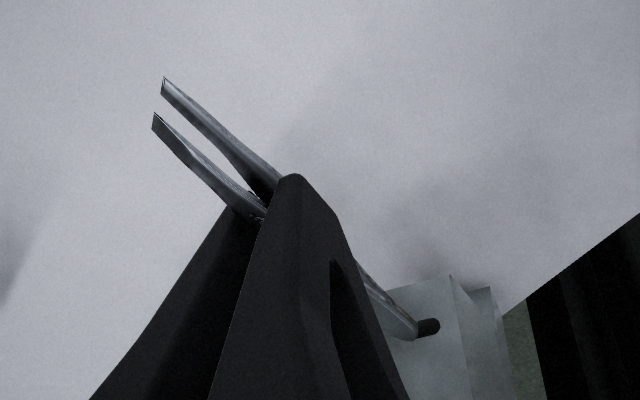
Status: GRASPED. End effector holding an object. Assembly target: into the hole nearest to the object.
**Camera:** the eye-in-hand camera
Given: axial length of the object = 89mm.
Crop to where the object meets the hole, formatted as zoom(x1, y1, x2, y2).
zoom(350, 280, 450, 380)
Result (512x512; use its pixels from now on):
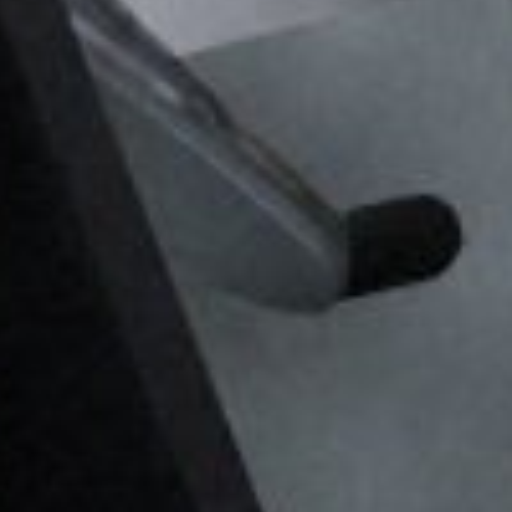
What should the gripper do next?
Tilt the object's tail end 4° to the right and 7° toward the bottom of the picture, pivoting on its leading end. Move the object 2.2 mm to the right and 2.1 mm toward the top of the picture. Then slide it straight in.
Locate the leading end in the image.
[315, 297]
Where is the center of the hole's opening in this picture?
[368, 249]
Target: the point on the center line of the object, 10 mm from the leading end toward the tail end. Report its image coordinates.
[223, 211]
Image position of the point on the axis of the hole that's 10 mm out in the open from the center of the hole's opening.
[295, 186]
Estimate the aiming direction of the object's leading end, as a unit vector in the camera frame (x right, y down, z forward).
[0.48, 0.50, 0.73]
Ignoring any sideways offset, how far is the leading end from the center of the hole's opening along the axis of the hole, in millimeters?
1.0 mm
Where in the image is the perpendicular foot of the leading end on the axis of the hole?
[361, 243]
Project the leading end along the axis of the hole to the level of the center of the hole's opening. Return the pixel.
[323, 303]
